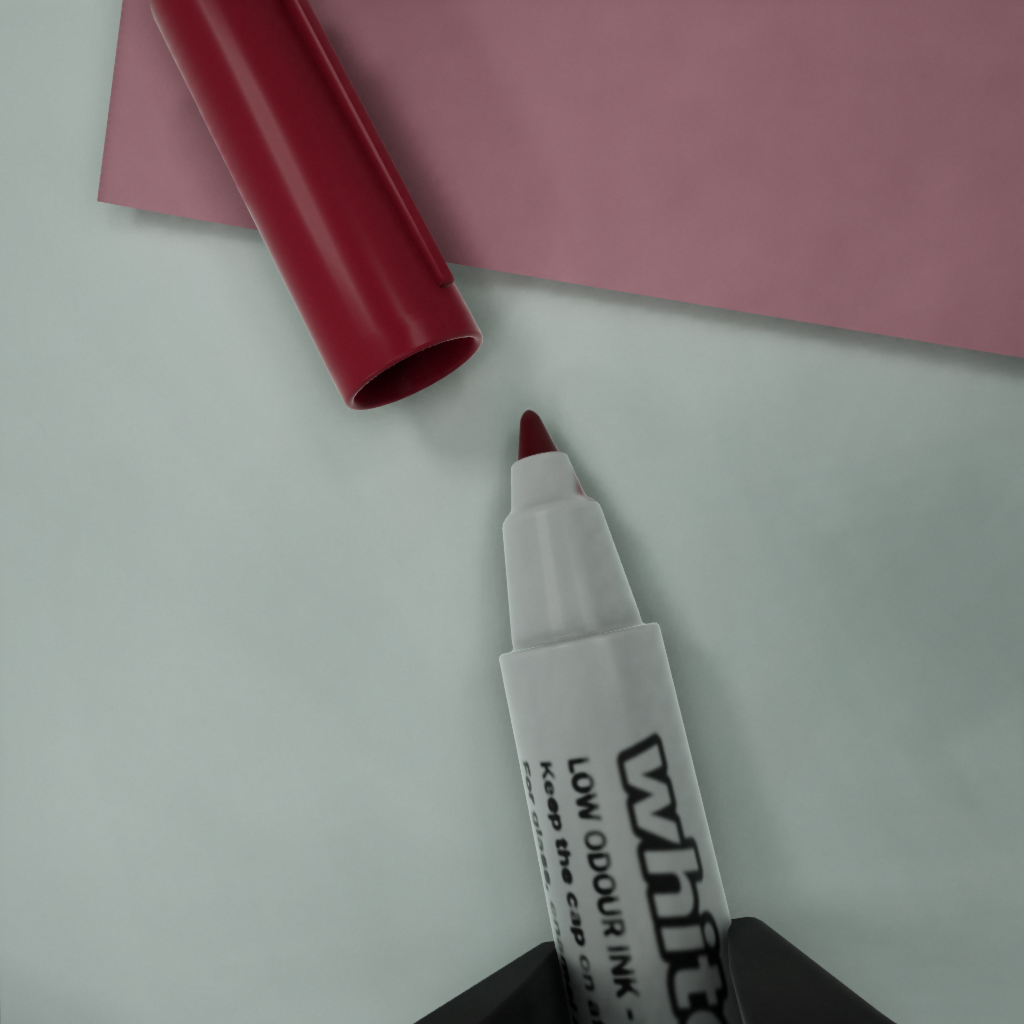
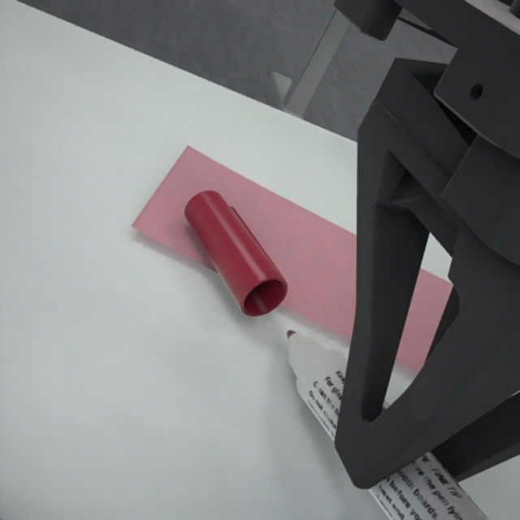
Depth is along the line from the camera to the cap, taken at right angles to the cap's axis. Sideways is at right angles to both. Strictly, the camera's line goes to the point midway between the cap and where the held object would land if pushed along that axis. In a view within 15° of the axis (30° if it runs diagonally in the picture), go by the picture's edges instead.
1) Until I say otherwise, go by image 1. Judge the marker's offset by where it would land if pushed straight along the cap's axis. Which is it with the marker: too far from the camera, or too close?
Too far from the camera, 4.6 mm.

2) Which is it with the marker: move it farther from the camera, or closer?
Move it closer to the camera, 4.6 mm.

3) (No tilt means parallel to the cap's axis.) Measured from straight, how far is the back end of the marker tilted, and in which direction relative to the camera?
12°, toward the camera

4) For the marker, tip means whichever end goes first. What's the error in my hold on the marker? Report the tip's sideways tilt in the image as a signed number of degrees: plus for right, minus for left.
15°

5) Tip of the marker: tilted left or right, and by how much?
Right by 15°

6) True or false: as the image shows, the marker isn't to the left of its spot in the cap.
True

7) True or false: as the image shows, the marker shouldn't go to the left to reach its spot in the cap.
False

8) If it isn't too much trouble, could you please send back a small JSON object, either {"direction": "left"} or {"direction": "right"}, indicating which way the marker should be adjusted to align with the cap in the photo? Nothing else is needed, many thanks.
{"direction": "left"}
